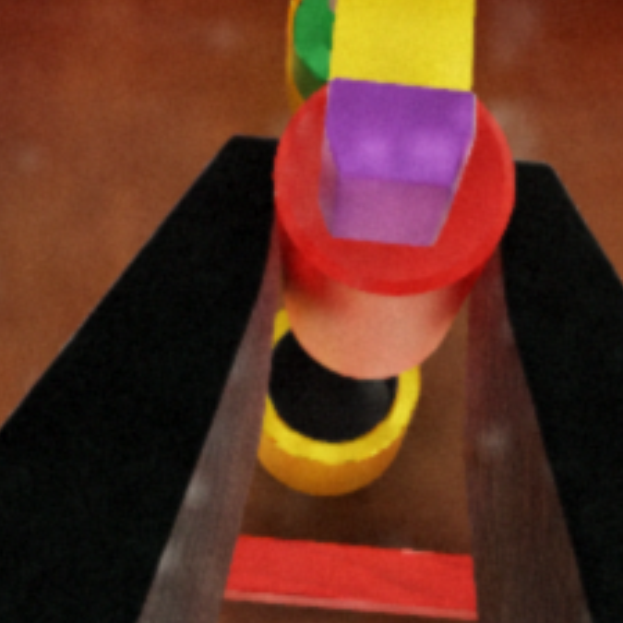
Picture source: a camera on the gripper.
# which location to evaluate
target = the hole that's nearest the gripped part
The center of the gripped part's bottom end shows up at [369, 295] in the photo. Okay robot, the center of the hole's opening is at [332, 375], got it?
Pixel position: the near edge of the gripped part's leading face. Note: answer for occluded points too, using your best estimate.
[354, 379]
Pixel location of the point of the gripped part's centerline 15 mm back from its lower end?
[379, 249]
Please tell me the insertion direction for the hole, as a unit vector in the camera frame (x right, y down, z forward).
[-0.07, 0.43, 0.90]
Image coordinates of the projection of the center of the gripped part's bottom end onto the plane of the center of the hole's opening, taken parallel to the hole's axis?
[344, 415]
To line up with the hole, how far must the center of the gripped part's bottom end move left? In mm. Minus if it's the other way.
2
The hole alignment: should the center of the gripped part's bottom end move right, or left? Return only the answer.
Left
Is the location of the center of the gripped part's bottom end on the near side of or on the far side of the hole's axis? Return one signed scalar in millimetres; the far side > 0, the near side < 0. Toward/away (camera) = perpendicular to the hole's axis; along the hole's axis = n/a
-4
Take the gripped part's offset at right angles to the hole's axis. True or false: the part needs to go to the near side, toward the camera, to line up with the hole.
False
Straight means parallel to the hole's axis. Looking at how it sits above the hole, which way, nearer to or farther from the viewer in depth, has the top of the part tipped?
Toward the viewer
